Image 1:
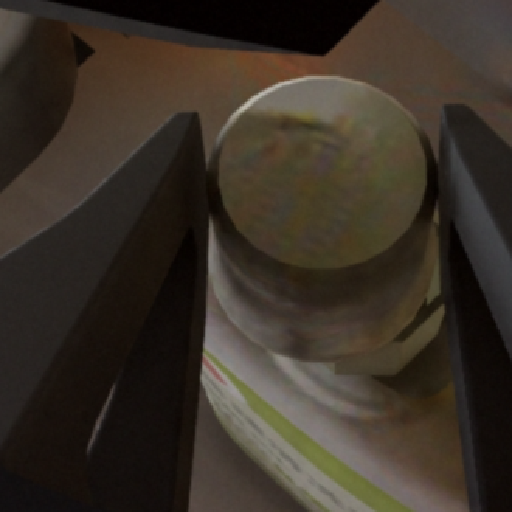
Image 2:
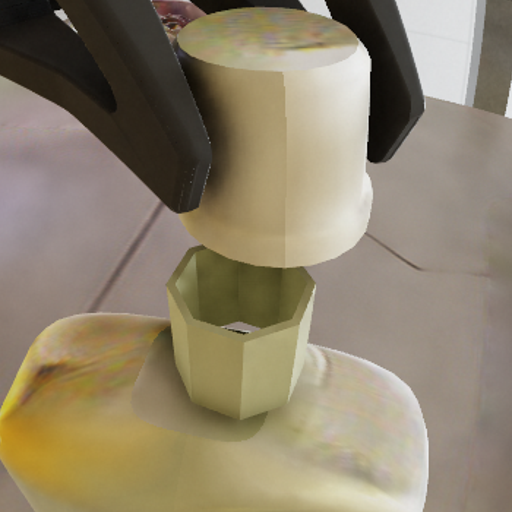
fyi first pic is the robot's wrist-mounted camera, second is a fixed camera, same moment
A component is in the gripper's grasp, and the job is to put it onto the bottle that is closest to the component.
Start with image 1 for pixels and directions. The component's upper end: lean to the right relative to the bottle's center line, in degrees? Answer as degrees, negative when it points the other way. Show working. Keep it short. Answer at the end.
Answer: Bottom at [320, 252]
20 mm back along its center line: [321, 193]
If it were straight, that would be at [319, 195]
The difference has a component of 1.7 px to the right
At about 8.69 px/mm, that's 1.7 / 8.69 = 0.2 mm
Its upper end leans asin(0.2 / 20) = 1° that way, so its bottom points to the left
So: 1

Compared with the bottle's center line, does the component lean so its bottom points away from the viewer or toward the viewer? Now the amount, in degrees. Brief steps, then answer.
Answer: Bottom at [320, 252]
20 mm back along its center line: [321, 193]
If it were straight, that would be at [319, 195]
The difference has a component of 2.1 px away from the viewer
At about 8.05 px/mm, that's 2.1 / 8.05 = 0.3 mm
Its upper end leans asin(0.3 / 20) = 1° that way, so its bottom points toward the viewer
So: 1 degree toward

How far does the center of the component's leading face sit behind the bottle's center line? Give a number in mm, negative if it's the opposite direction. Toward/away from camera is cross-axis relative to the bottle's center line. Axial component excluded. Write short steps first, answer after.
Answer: Image 1: bottom at [320, 252], bottle at [369, 264]
Image 2: bottom at [273, 199], bottle at [241, 283]
Let g be the gap along the axis, d the offset away from image 1's camera, and s the offset to the right in image 1
s ≈ -6.8 mm
In image 1 it looks 0.7 mm out along the axis: 0.32 g + 0.95 d + 0.06 s = 0.7
In image 2 it looks 12.8 mm out along the axis: 0.71 g - 0.65 d - 0.27 s = 12.8
Solving: g = 12.6 mm, d = -3.1 mm
So: -3.1
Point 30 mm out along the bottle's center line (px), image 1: [379, 183]
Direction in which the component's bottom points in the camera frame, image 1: [0.04, 0.36, 0.93]
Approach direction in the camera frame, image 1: [0.05, 0.34, 0.94]
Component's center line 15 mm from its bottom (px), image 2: [271, 112]
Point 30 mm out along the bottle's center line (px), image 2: [235, 115]
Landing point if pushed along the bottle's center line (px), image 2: [271, 261]
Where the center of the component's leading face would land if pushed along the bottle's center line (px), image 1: [321, 281]
